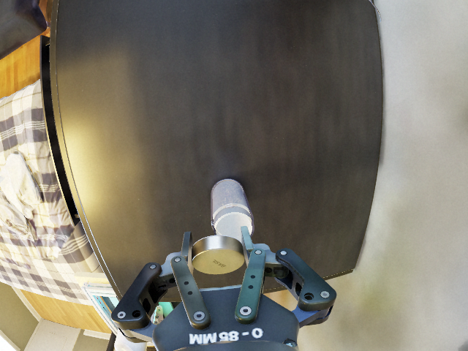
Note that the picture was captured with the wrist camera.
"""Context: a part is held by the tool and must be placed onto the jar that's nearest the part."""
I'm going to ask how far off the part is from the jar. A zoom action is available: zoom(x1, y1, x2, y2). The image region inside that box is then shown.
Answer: zoom(140, 190, 270, 320)
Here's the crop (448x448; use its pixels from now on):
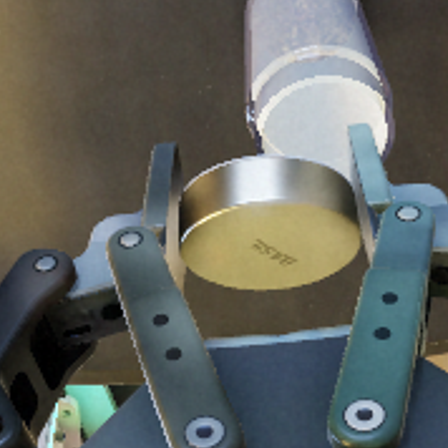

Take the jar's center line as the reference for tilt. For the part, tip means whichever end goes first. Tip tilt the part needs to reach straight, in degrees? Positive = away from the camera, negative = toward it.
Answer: +19°

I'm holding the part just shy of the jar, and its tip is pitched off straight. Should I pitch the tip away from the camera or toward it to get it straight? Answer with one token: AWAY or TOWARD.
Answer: AWAY

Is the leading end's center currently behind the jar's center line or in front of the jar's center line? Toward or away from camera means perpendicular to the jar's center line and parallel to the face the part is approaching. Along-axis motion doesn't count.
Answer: behind

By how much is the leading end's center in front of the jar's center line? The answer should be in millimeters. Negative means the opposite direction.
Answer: -3
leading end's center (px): (267, 205)
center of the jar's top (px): (320, 114)
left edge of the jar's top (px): (248, 122)
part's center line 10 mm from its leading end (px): (270, 238)
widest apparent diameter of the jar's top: 145 px
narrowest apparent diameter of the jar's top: 120 px
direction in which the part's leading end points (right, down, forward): [-0.12, -0.61, 0.78]
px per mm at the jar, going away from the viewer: 2.9
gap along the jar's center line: 36 mm
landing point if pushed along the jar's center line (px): (263, 129)
